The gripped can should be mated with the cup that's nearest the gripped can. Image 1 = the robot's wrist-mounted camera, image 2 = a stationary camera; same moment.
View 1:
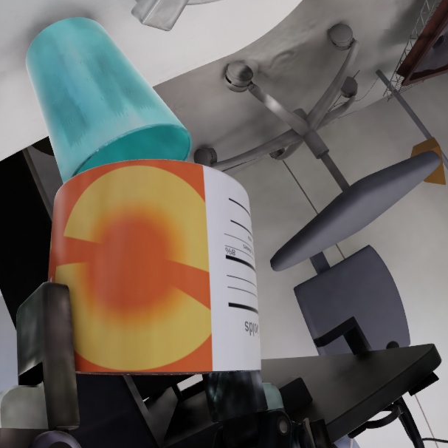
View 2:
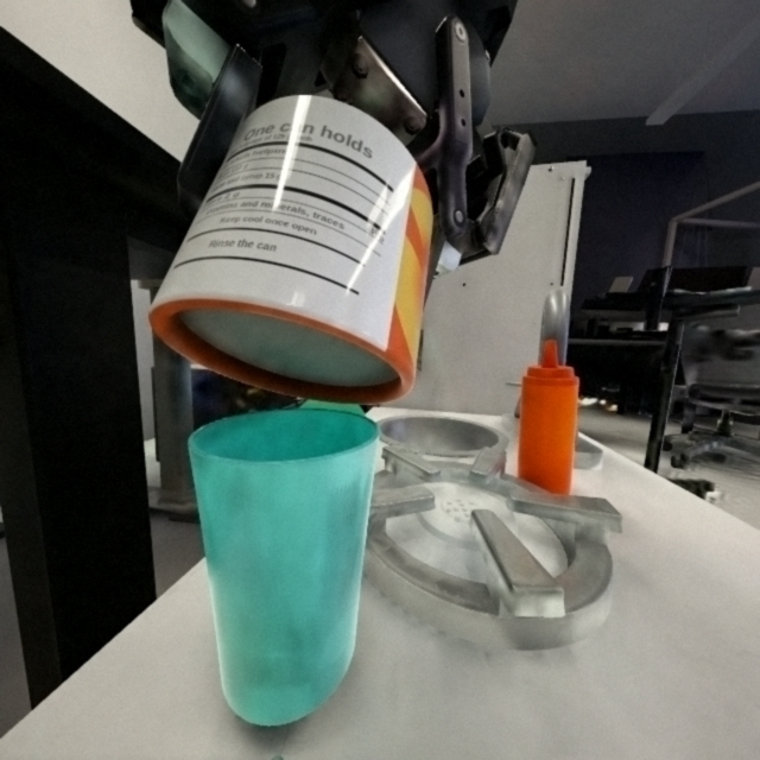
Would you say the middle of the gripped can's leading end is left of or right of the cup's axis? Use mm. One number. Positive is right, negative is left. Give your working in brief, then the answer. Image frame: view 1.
Leading end at (151, 205), cup at (131, 172)
Gap along the axis ≈ 15.0 mm
Pushed straight on, it lands at (132, 170)
Its miss has a component of 1.3 px right
Scale that way ≈ 2.85 px/mm
Offset = 1.3 / 2.85 = 0.5 mm
Answer: 0.5
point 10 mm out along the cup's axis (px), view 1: (144, 195)
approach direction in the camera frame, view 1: [-0.43, -0.84, 0.34]
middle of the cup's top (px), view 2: (293, 426)
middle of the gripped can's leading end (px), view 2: (294, 373)
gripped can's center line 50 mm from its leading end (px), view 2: (332, 234)
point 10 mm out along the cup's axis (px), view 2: (293, 391)
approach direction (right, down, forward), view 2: [-0.03, 0.99, 0.11]
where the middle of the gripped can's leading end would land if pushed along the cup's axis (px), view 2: (294, 427)
